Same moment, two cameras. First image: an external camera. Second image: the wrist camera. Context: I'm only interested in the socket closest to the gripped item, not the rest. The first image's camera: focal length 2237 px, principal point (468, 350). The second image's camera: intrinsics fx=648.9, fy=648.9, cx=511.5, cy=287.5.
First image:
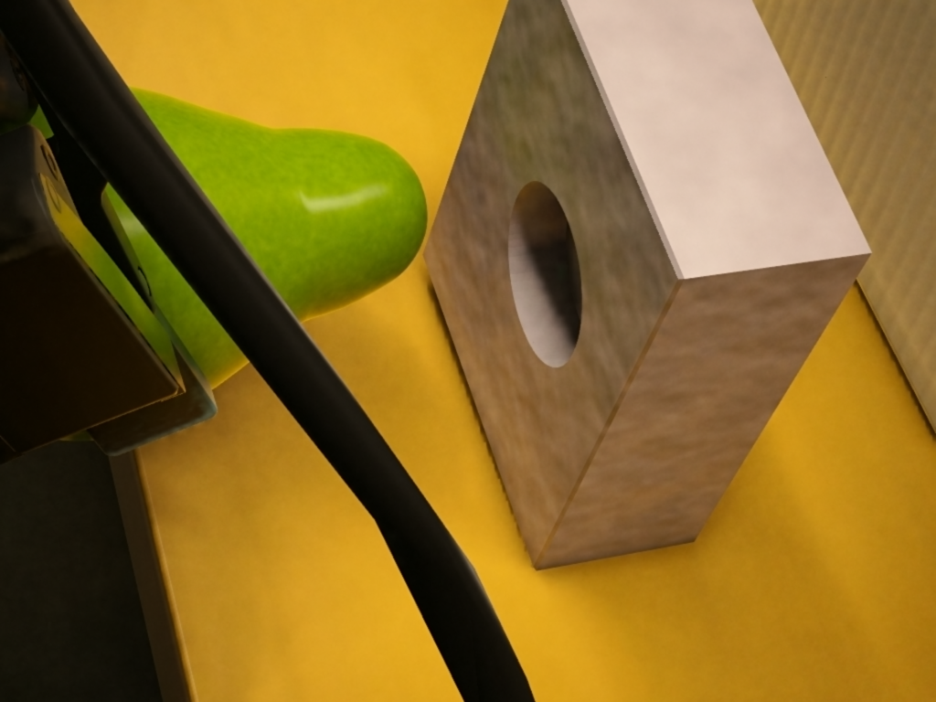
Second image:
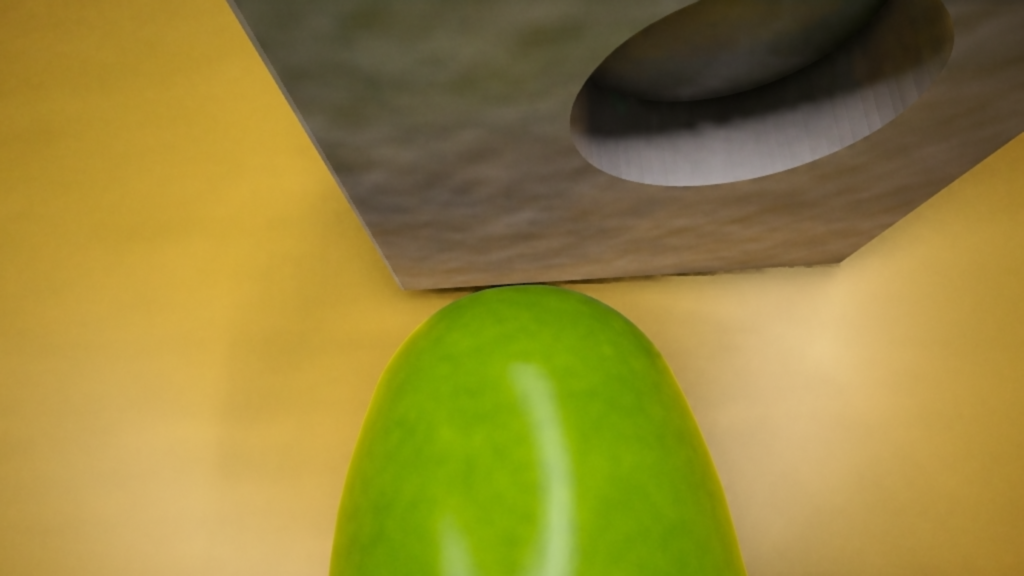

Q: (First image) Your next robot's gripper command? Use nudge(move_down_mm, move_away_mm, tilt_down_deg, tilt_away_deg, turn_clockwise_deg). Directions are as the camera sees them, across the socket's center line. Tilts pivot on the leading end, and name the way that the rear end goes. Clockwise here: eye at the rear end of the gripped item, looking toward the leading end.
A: nudge(16.7, -18.2, -3, -4, 0)

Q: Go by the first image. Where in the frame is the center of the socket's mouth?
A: (543, 274)

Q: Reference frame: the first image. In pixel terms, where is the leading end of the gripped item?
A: (420, 202)

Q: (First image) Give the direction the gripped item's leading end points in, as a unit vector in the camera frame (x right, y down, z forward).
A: [0.95, -0.18, 0.27]

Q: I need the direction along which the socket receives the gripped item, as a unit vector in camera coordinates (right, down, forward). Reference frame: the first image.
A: [0.93, -0.14, 0.34]

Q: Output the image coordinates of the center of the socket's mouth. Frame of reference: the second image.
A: (745, 106)

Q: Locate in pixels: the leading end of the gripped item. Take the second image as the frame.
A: (518, 293)

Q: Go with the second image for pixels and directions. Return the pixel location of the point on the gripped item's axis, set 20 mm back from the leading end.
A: (530, 499)

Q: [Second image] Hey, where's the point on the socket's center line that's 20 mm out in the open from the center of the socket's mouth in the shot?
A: (782, 296)

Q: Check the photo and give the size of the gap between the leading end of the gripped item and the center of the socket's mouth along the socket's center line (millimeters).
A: 16 mm

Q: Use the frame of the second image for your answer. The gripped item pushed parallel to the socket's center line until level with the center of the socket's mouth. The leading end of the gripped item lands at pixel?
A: (508, 149)

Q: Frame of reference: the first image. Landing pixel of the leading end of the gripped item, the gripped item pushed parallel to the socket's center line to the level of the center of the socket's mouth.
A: (498, 192)

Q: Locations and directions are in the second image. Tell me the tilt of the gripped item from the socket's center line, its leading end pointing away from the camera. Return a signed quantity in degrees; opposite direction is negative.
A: -5

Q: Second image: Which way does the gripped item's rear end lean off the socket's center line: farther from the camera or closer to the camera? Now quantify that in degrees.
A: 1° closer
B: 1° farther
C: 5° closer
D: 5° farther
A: D
